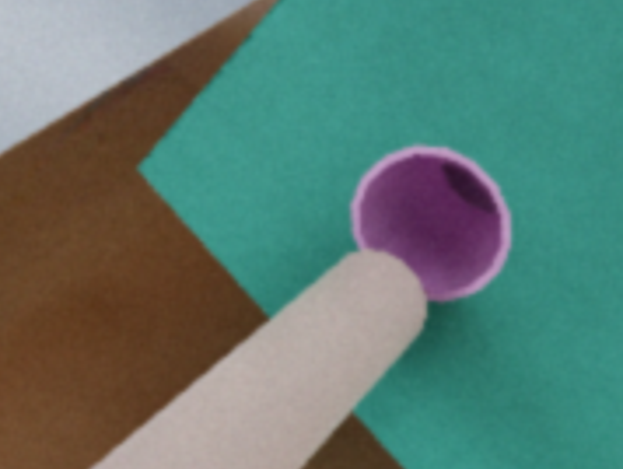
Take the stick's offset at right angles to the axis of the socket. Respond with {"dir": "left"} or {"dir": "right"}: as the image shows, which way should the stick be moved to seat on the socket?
{"dir": "right"}

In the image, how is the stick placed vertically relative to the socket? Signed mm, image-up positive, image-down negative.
-8.0 mm
